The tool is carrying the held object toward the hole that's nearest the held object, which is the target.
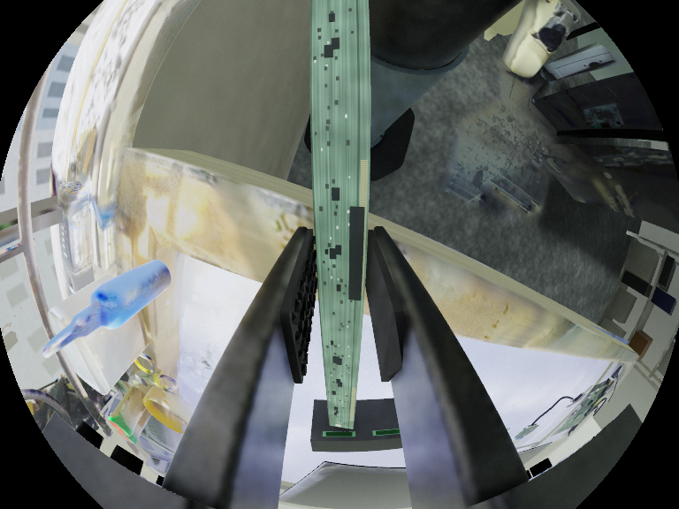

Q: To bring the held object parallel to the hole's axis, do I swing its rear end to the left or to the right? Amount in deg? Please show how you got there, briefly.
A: Leading end at (341, 426)
50 mm back along its center line: (341, 400)
If it were straight, that would be at (342, 392)
The difference has a component of 1.1 px to the left
At about 1.5 px/mm, that's 1.1 / 1.5 = 0.7 mm
Its rear end leans asin(0.7 / 50) = 1° that way, so its leading end points to the right
So: right, 1°
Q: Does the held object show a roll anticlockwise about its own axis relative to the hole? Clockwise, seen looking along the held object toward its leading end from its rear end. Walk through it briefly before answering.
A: Across its leading end, its midline runs from (329, 424) to (353, 428)
Matched to the hole, that would run from (329, 426) to (353, 426)
So it's rolled about 11° clockwise
So: no
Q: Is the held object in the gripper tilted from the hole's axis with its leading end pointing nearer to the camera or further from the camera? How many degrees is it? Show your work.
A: If it were straight, the held object would be seen about 30° from end-on
It's seen about 22° from end-on
Its rear end leans 30 - 22 = 8° nearer to the camera, so its leading end points further from the camera
So: further, 8°
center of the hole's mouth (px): (339, 434)
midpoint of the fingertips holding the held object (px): (340, 257)
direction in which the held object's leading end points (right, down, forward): [0.01, 0.89, 0.45]
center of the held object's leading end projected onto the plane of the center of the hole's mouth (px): (341, 433)
